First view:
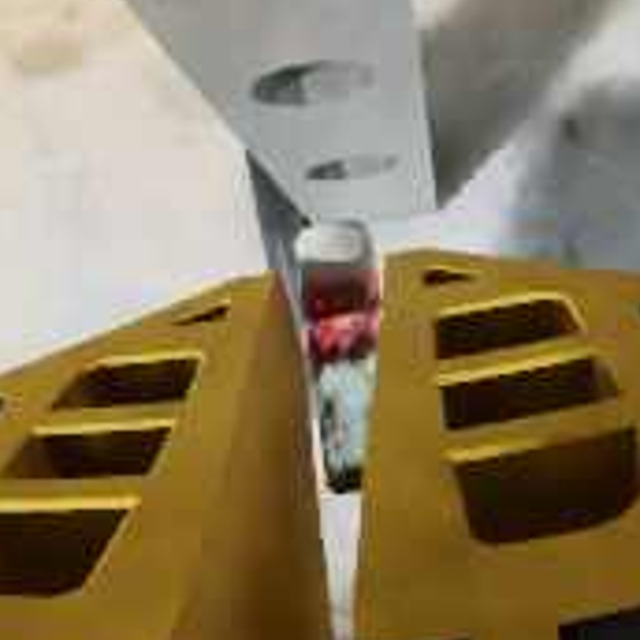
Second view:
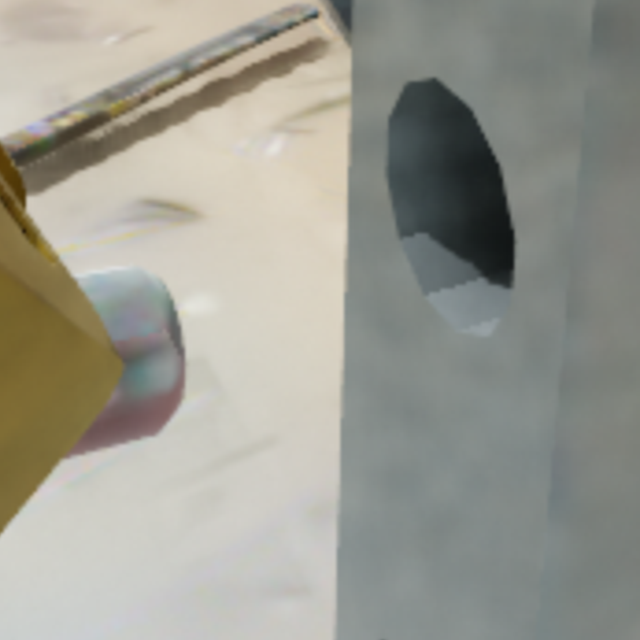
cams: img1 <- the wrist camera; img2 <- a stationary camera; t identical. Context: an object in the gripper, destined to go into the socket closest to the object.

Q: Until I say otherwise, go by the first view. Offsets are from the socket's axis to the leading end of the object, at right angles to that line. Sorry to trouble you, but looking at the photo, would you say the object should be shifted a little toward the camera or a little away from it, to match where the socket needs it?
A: toward
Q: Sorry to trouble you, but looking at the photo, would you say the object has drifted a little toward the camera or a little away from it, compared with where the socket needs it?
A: away
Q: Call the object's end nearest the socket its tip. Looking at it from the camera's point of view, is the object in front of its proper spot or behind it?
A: behind
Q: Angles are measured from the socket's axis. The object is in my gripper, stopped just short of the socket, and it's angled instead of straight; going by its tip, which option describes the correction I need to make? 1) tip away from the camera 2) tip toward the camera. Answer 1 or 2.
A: 2
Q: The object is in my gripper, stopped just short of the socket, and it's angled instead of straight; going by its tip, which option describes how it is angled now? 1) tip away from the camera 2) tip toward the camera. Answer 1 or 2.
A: 1
